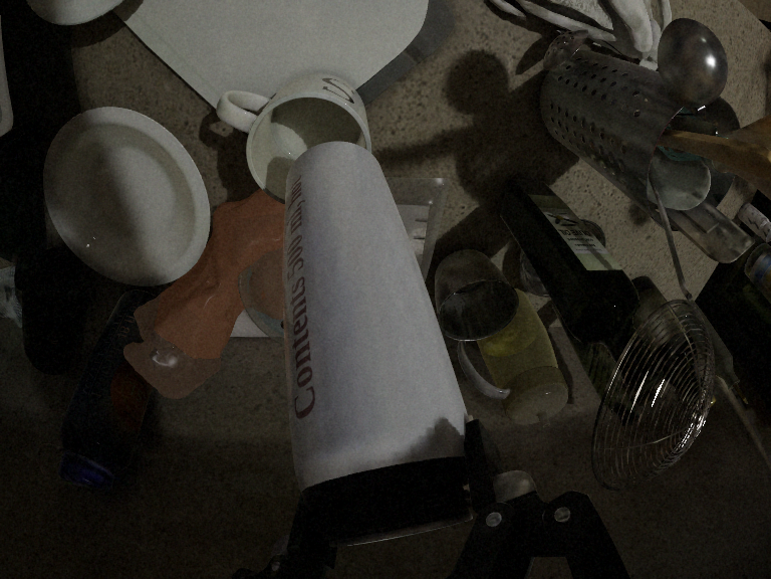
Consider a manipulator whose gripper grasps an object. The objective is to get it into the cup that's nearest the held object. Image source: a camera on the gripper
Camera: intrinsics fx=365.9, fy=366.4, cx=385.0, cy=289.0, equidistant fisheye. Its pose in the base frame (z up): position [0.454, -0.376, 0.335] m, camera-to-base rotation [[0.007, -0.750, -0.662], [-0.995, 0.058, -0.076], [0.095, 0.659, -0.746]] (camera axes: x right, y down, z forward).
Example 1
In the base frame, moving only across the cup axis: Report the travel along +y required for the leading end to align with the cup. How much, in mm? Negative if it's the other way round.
19.1

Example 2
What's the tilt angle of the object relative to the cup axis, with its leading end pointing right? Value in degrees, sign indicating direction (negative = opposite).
-7.4

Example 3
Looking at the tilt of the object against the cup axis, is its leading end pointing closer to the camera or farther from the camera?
Closer

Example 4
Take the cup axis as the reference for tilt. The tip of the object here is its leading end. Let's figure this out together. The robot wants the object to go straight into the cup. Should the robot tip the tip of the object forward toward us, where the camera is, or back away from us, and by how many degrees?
Back away from us, 7.5 degrees.

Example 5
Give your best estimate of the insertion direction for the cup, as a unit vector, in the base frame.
[0.00, 0.00, -1.00]

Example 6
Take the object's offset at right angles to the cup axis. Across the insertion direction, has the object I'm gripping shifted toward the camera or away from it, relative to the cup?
It has shifted away from the camera.

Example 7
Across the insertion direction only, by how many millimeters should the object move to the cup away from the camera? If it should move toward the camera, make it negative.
-14.0 mm

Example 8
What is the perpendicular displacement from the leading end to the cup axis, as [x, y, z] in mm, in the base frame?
[18.4, 19.1, 0.0]

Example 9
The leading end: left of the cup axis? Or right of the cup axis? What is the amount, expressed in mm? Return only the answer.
Right, 22.6 mm

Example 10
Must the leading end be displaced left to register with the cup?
Yes
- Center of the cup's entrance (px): [307, 154]
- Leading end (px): [334, 184]
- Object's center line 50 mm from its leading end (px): [342, 229]
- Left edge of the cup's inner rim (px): [250, 148]
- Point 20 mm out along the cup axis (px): [305, 164]
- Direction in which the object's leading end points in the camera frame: [-0.19, -0.76, 0.62]
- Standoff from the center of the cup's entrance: 16.6 mm
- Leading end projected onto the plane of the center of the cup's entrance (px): [335, 175]
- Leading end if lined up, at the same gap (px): [305, 162]
